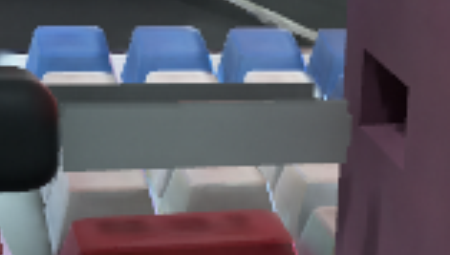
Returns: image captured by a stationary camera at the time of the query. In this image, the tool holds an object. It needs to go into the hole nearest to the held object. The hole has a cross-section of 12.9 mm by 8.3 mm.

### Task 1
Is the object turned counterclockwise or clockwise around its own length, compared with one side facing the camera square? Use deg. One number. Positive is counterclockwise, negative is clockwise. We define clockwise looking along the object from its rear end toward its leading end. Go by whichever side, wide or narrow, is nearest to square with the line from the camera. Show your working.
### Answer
Across its leading end, its midline runs from x=333, y=151 to x=335, y=91
Square to the camera, that would run from x=335, y=151 to x=333, y=90
So it's rolled about 11° clockwise
So: -11
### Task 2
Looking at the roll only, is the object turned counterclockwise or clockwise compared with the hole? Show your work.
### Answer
Across its leading end, its midline runs from x=333, y=151 to x=335, y=91
Matched to the hole, that would run from x=331, y=150 to x=336, y=92
So it's rolled about 8° counterclockwise
So: Counterclockwise
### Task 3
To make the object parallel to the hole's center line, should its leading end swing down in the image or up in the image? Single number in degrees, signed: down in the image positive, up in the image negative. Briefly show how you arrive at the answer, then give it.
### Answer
Leading end at x=334, y=121
20 mm back along its center line: x=126, y=125
If it were straight, that would be at x=126, y=130
The difference has a component of 5.8 px up in the image
At about 10.91 px/mm, that's 5.8 / 10.91 = 0.5 mm
Its rear end leans asin(0.5 / 20) = 1° that way, so its leading end points down in the image
So: -1
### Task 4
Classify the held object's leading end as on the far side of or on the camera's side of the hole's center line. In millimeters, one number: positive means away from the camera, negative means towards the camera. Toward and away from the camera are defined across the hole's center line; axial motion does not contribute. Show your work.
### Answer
Leading end at x=334, y=121, hole at x=382, y=107
Gap along the axis ≈ 4.3 mm
Pushed straight in, it lands at x=375, y=119
Its miss has a component of 7.6 px away from the camera
Scale that way ≈ 3.4 px/mm
Offset = 7.6 / 3.4 = 2.2 mm
So: 2.2
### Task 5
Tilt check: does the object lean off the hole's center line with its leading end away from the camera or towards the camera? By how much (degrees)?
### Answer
1 degree away
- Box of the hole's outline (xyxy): [359, 47, 408, 170]
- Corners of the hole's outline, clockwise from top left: x=363, y=47, x=408, y=87, x=402, y=170, x=359, y=126
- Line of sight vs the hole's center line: 70 degrees
